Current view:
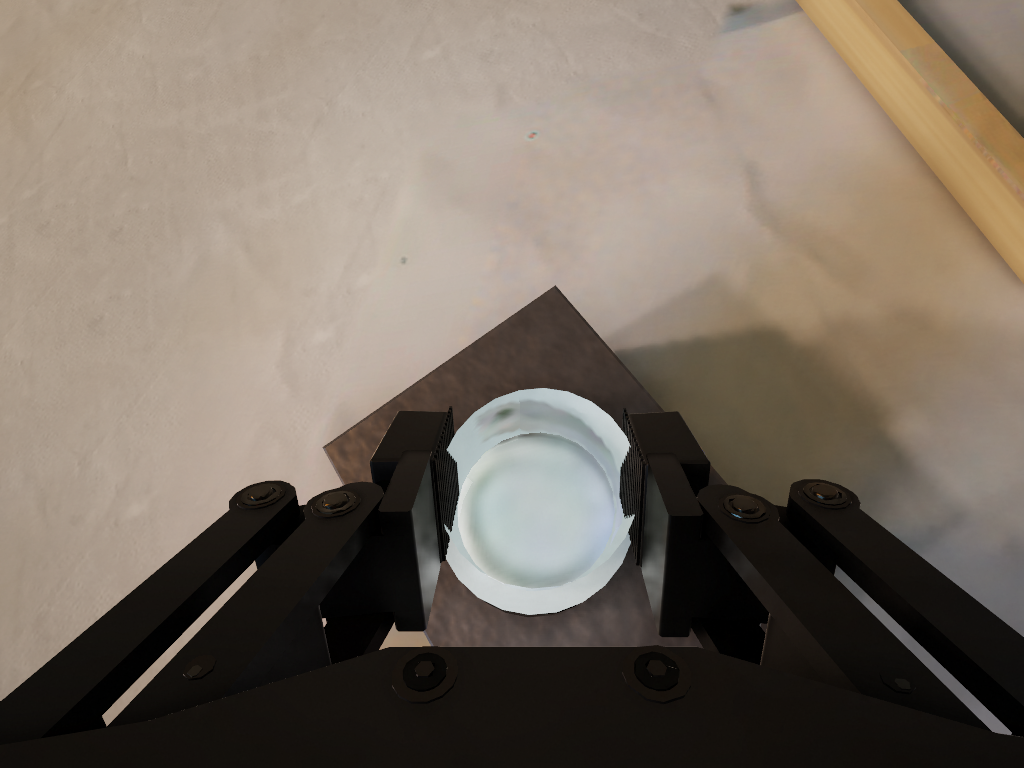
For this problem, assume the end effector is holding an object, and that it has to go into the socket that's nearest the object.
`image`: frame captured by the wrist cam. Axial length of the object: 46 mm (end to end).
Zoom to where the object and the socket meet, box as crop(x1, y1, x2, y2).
crop(400, 360, 690, 650)
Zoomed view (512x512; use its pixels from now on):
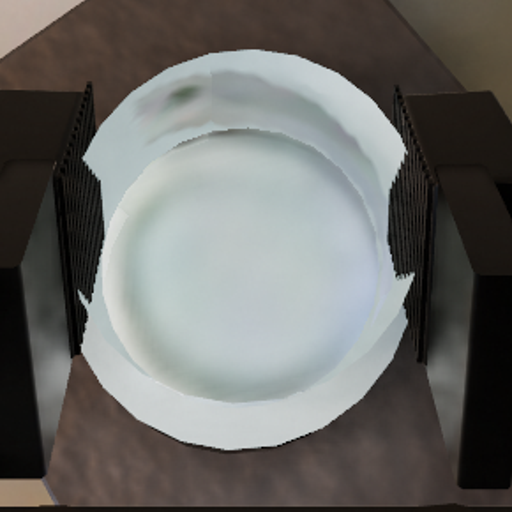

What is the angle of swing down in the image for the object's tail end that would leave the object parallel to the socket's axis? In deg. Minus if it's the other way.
-1

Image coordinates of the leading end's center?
(237, 285)

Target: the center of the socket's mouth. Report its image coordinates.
(237, 288)

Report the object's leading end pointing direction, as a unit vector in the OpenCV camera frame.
[0.04, 0.34, 0.94]

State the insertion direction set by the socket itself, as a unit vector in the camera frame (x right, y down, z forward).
[0.17, 0.35, 0.92]

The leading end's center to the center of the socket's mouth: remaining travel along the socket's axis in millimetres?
Can't tell exactly when looking along the axis: about 0 to 13 mm. A look from the side would settle it.

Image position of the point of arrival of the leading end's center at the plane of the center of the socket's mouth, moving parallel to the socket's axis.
(239, 288)

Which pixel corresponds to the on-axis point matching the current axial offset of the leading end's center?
(234, 286)
